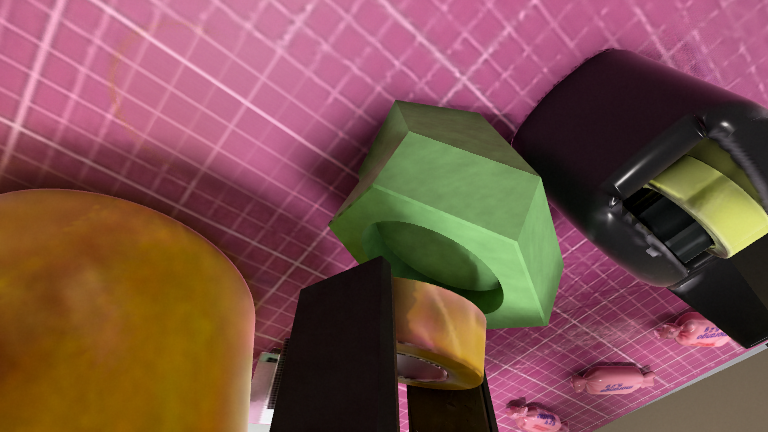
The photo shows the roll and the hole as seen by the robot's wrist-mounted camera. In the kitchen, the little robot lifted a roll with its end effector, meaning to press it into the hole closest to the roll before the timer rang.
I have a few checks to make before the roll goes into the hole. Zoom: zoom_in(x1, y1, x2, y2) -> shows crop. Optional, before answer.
zoom_in(310, 142, 600, 432)
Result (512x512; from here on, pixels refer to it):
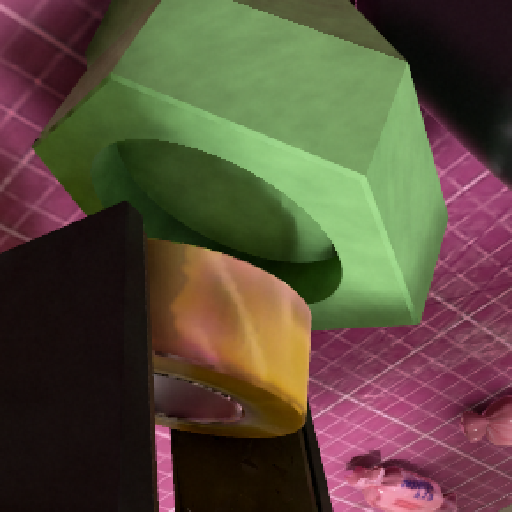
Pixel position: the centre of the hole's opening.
(207, 229)
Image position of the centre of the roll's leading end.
(174, 298)
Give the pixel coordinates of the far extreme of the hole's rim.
(185, 274)
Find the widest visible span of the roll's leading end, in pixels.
271
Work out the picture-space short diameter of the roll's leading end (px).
98
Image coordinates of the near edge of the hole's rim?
(238, 166)
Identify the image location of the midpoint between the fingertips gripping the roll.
(158, 318)
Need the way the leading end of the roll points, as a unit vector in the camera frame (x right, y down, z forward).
[0.21, -0.80, 0.56]
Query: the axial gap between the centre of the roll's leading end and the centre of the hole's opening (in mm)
12
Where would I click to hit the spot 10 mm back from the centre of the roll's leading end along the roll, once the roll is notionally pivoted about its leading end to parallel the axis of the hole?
(147, 352)
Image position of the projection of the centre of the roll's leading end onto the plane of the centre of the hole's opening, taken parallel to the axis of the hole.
(203, 240)
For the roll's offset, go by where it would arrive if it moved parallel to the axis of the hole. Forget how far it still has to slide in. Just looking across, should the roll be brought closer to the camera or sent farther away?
closer
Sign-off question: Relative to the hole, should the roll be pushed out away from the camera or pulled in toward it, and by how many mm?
In toward the camera, 5 mm
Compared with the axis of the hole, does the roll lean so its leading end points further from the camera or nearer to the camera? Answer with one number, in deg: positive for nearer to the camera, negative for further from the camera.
-2
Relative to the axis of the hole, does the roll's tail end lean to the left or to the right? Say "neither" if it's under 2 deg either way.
right
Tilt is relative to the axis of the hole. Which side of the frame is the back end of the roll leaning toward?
Right
